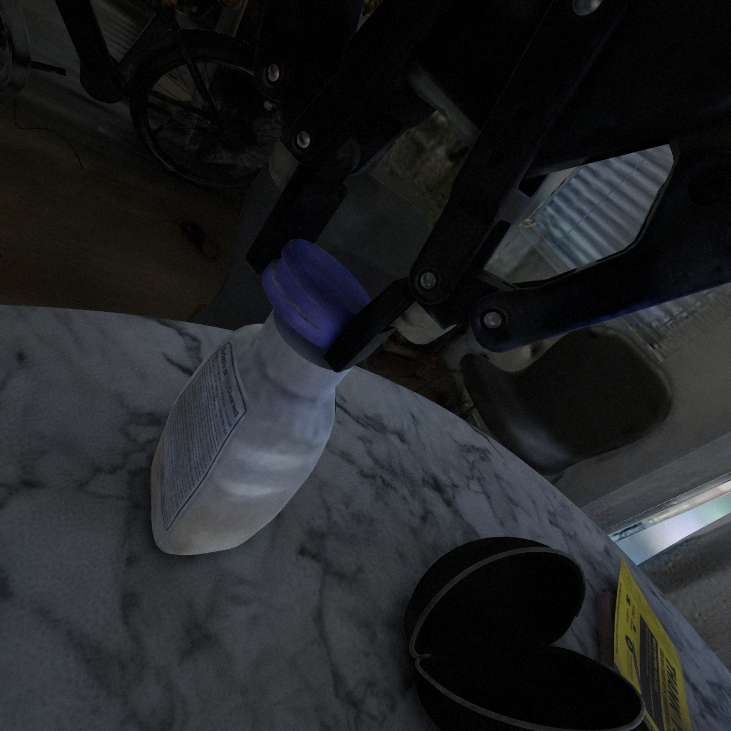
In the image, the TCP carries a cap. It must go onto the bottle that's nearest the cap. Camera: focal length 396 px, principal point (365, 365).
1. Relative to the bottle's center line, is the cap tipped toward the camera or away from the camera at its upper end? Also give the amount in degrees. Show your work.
Leading end at (308, 309)
10 mm back along its center line: (326, 289)
If it were straight, that would be at (323, 288)
The difference has a component of 2.0 px away from the camera
At about 1.35 px/mm, that's 2.0 / 1.35 = 1.5 mm
Its upper end leans asin(1.5 / 10) = 9° that way, so its leading end points toward the camera
Answer: Away, 9°
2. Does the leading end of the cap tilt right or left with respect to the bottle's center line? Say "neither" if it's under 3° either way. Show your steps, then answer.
Leading end at (308, 309)
10 mm back along its center line: (326, 289)
If it were straight, that would be at (323, 288)
The difference has a component of 3.6 px right
At about 3.02 px/mm, that's 3.6 / 3.02 = 1.2 mm
Its upper end leans asin(1.2 / 10) = 7° that way, so its leading end points left
Answer: Left
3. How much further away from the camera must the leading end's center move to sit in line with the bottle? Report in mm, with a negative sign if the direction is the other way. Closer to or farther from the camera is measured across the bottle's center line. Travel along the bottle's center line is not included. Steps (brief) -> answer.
Leading end at (308, 309), bottle at (318, 331)
Gap along the axis ≈ 4.5 mm
Pushed straight on, it lands at (302, 318)
Its miss has a component of 1.6 px away from the camera
Scale that way ≈ 1.51 px/mm
Offset = 1.6 / 1.51 = 1.1 mm
Answer: -1.1
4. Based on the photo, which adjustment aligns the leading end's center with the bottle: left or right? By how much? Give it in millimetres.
Right, 7.4 mm
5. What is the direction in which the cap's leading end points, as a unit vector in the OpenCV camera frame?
[-0.68, 0.62, 0.38]
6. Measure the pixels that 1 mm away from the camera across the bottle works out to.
1.5
